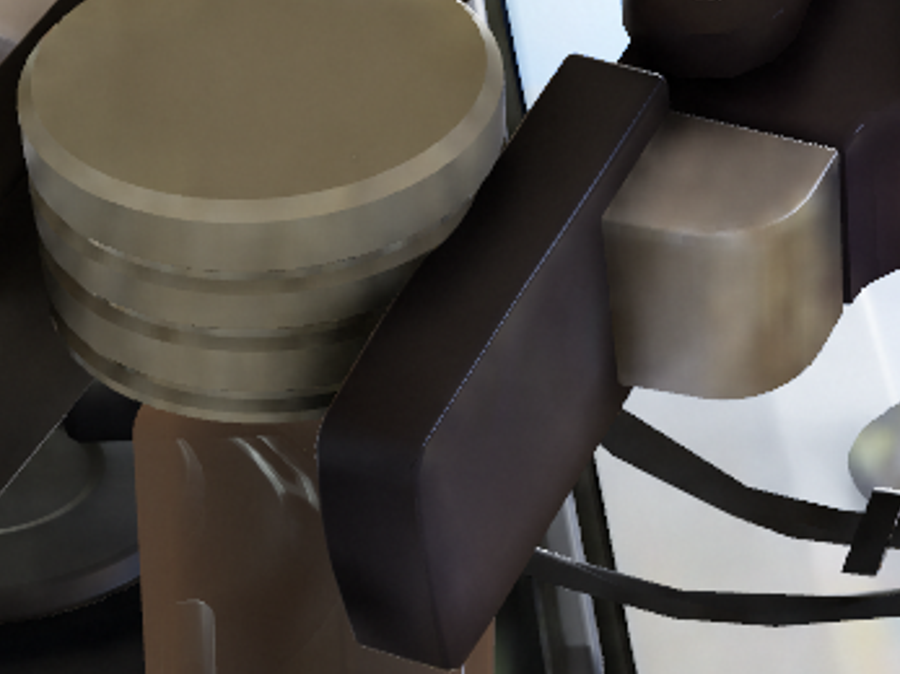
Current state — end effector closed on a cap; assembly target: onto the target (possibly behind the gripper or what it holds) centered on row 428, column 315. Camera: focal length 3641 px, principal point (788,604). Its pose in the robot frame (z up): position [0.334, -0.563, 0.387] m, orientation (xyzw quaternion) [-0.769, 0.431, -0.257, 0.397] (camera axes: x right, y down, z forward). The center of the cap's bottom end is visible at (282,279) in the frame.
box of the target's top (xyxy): [132, 338, 498, 526]
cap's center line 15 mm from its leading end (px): (262,92)
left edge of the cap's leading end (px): (48,293)
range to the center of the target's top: 25.4 cm
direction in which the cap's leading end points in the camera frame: [-0.01, 0.74, 0.67]
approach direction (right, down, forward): [-0.05, 0.83, 0.55]
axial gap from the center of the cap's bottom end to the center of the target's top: 12.2 mm
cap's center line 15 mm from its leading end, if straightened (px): (277,75)
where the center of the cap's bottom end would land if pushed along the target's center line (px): (286,436)
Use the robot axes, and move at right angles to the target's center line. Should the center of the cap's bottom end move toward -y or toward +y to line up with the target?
-y
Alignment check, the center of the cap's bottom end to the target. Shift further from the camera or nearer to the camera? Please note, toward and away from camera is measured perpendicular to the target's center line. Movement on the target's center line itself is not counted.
further
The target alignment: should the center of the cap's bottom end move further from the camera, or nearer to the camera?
further
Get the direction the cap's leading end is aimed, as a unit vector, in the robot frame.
[0.15, 0.03, -0.99]
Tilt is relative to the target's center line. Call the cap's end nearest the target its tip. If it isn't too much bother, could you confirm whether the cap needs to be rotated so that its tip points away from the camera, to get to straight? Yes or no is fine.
No
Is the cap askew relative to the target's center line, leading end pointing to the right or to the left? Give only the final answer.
right
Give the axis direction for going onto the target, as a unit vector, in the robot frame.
[0.00, 0.00, -1.00]
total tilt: 9°
